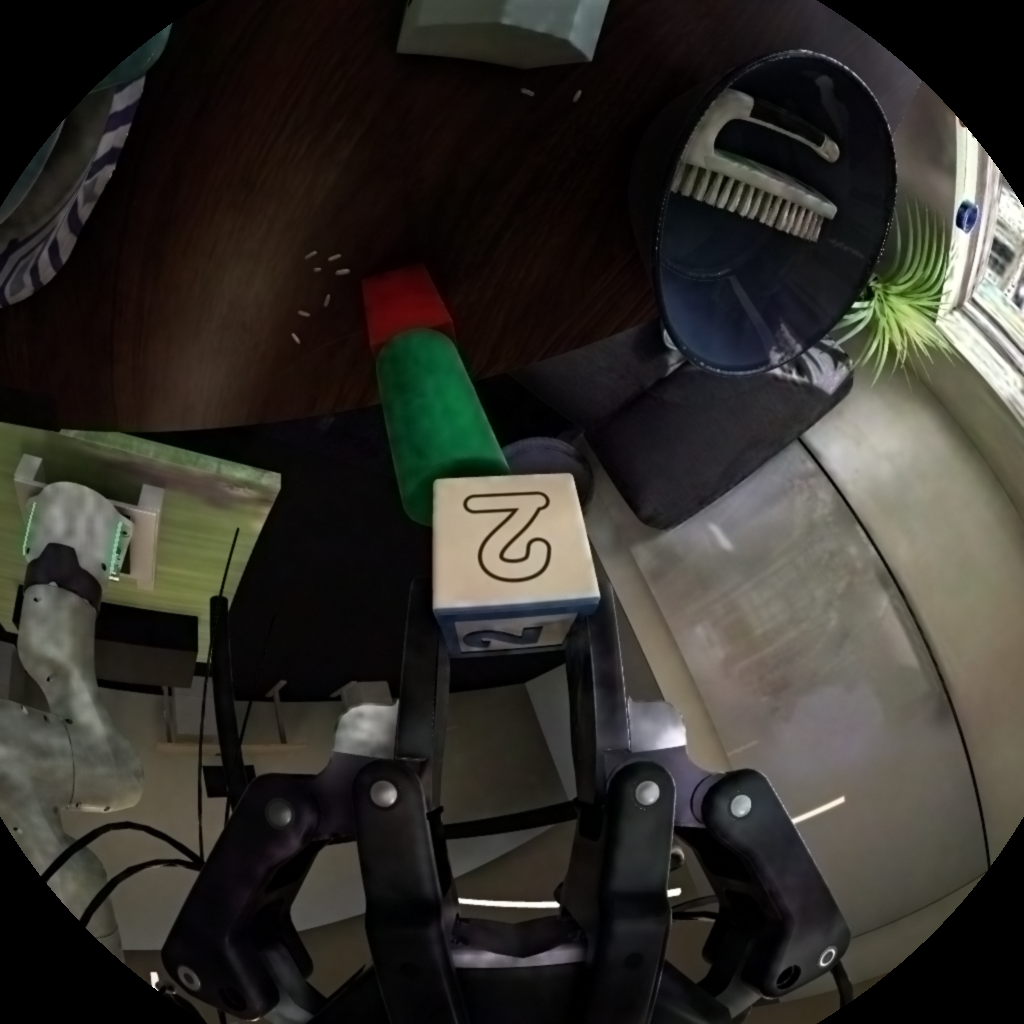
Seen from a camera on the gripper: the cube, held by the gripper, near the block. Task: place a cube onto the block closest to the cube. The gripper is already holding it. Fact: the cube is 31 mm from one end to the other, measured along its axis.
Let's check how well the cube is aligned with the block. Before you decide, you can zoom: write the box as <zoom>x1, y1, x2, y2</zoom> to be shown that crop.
<zoom>290, 370, 630, 710</zoom>
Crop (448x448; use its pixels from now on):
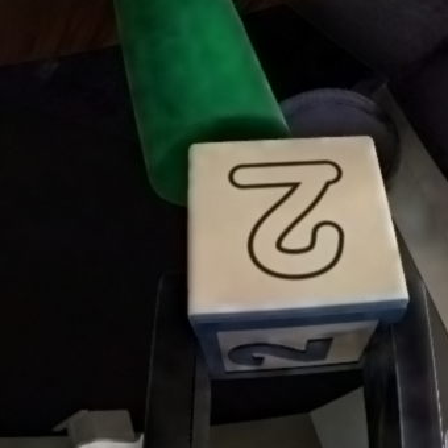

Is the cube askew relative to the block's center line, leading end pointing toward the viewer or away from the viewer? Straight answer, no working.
Away

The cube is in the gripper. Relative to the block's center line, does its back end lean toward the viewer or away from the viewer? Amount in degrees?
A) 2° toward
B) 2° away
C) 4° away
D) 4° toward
D

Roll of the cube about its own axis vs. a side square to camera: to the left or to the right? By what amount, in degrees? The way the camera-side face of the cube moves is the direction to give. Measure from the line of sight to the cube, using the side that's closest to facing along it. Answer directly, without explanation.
Right, 5°

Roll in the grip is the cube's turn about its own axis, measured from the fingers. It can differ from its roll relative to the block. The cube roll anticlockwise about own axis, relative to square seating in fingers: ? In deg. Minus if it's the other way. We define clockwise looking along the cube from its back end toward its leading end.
1

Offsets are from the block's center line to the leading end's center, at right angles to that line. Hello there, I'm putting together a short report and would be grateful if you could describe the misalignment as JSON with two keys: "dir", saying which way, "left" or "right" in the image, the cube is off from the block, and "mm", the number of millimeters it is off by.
{"dir": "right", "mm": 8}

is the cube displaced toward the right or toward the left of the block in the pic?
toward the right

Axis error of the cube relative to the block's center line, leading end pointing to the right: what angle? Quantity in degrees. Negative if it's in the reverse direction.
13

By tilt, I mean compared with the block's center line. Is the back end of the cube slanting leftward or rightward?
It slants leftward.

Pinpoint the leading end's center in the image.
(279, 189)

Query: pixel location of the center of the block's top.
(223, 166)

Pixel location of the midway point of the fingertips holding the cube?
(291, 298)

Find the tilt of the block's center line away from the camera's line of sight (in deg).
54°

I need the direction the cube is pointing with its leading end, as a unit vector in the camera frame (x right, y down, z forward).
[-0.10, -0.82, 0.57]

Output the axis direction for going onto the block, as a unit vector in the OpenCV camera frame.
[-0.33, -0.79, 0.52]

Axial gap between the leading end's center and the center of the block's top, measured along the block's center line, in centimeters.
0.9 cm

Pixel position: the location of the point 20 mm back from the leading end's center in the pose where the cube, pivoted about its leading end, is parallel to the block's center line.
(316, 283)

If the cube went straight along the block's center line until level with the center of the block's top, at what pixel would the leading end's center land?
(264, 154)
